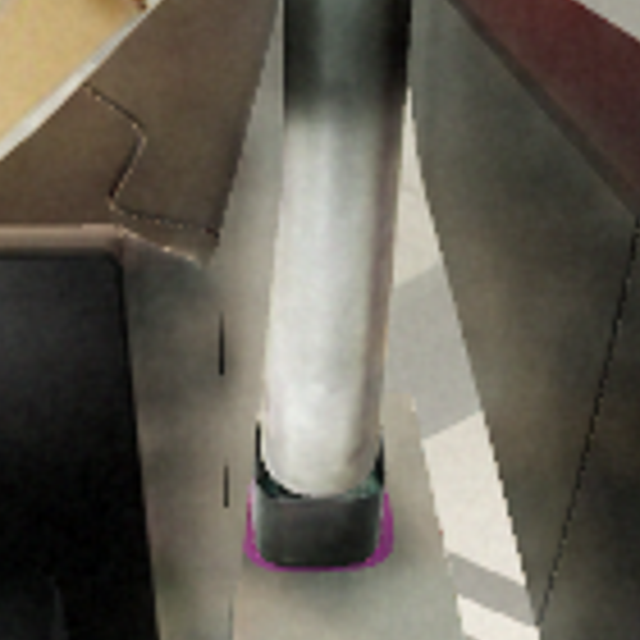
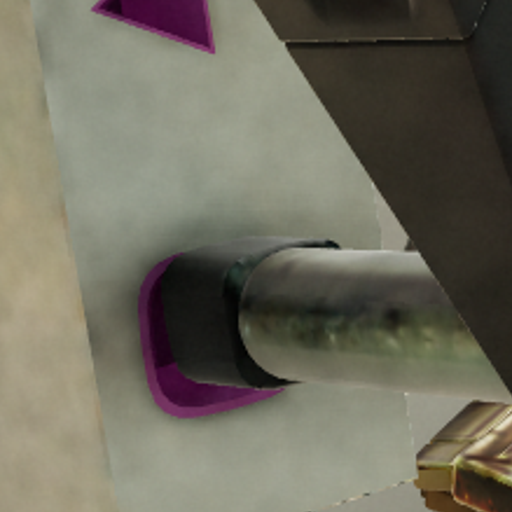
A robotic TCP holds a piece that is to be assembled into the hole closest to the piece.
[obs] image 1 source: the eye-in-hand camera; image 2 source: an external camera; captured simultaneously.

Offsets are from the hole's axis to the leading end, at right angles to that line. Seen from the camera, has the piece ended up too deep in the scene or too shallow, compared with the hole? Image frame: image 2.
Too shallow
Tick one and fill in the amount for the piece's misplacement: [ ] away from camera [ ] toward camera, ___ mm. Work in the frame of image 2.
Toward camera, 0.7 mm
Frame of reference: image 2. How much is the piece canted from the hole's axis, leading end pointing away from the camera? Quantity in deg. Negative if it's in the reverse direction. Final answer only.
+2.3
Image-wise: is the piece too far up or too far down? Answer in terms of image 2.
Too far up
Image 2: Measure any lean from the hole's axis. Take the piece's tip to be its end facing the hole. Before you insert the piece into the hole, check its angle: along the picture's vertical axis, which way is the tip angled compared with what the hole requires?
Down
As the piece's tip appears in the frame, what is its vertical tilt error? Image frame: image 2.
Tip tilted down
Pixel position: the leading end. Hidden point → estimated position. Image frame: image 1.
(315, 525)
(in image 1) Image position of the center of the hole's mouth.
(316, 518)
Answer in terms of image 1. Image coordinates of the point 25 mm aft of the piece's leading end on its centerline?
(322, 389)
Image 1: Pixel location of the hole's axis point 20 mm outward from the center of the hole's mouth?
(322, 398)
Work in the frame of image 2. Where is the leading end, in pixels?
(225, 308)
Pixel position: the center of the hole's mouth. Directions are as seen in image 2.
(221, 327)
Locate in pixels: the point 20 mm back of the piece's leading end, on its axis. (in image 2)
(324, 316)
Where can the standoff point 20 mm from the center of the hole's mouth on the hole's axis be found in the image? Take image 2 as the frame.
(322, 358)
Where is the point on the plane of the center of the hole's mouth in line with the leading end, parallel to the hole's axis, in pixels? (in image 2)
(221, 307)
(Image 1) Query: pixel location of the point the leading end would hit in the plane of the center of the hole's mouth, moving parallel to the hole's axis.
(315, 530)
